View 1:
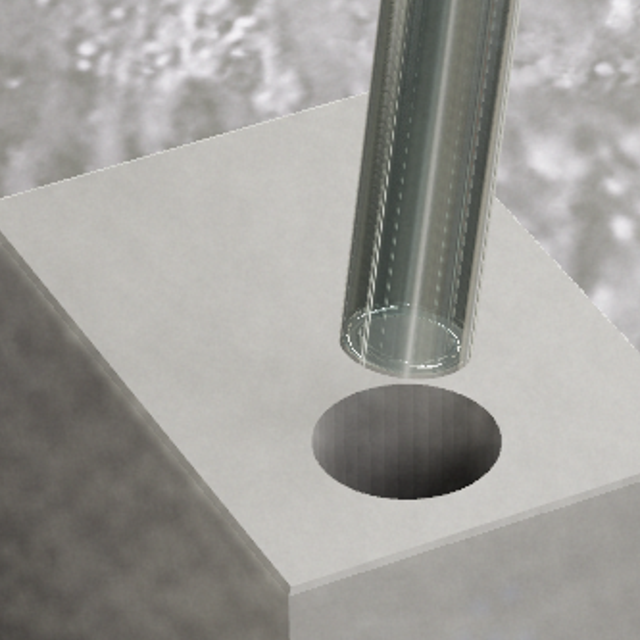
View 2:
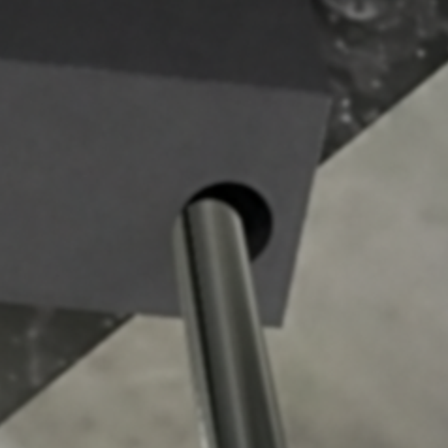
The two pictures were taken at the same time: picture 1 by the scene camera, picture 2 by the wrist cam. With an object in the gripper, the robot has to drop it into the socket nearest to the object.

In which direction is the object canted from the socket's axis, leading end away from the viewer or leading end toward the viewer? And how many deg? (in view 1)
Toward, 5.3°
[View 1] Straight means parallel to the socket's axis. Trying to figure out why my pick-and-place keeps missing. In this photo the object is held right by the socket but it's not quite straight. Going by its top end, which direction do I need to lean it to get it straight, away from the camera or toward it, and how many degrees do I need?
Toward the camera, 5.3°
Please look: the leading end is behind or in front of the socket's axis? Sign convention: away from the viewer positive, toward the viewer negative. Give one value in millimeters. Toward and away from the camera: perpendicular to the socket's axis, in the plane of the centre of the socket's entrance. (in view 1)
3.8
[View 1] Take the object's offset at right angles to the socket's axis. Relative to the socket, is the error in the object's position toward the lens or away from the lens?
Away from the lens
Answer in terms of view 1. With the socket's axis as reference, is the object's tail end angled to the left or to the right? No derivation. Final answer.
Right
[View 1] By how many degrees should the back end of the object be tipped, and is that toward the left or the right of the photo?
6.3°, toward the left.
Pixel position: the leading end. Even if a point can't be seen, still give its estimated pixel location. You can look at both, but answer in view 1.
(406,343)
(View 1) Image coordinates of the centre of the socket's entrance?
(406,441)
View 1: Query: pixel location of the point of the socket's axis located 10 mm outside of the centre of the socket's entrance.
(406,334)
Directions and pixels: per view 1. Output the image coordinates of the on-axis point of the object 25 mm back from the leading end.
(443,52)
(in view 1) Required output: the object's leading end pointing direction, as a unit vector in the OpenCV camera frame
[-0.15, 0.83, 0.53]
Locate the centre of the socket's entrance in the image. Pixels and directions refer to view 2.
(224,227)
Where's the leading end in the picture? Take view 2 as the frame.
(207,234)
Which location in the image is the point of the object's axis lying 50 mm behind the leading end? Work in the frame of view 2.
(229,365)
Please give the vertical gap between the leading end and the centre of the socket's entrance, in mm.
6.4 mm
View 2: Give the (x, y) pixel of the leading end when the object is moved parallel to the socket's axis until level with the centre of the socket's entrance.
(204,214)
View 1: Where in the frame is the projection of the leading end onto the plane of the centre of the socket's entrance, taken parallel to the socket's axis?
(406,410)
